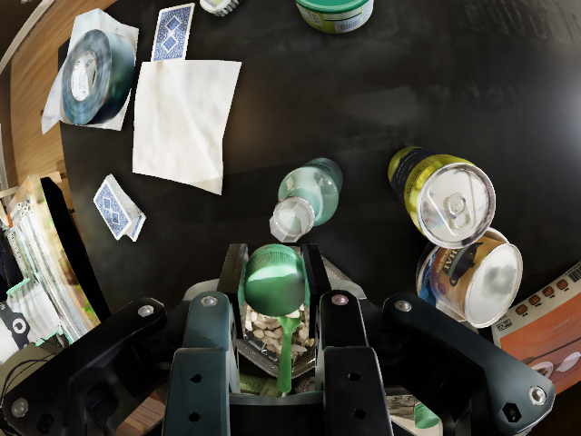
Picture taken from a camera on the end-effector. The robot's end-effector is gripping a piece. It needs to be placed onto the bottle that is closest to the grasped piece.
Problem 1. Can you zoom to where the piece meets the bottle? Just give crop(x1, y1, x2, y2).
crop(220, 190, 340, 310)
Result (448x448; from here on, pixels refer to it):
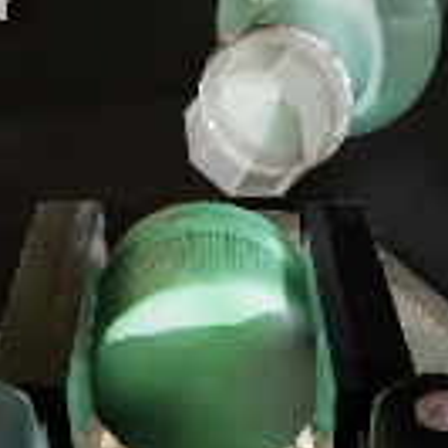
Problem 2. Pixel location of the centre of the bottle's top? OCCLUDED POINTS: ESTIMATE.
(248, 136)
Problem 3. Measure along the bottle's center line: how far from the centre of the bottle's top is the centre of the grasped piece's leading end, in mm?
35.9 mm
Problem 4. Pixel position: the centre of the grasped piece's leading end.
(205, 295)
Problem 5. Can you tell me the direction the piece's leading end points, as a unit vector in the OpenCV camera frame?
[-0.05, -0.34, 0.94]
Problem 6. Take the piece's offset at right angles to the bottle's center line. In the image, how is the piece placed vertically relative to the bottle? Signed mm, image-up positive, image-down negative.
-6.7 mm
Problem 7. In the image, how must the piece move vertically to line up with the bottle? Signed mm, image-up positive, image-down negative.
+6.7 mm
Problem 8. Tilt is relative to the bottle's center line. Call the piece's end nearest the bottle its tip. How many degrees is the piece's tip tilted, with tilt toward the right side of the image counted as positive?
-16°
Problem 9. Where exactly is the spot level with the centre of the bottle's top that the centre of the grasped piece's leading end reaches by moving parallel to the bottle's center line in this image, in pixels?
(273, 180)
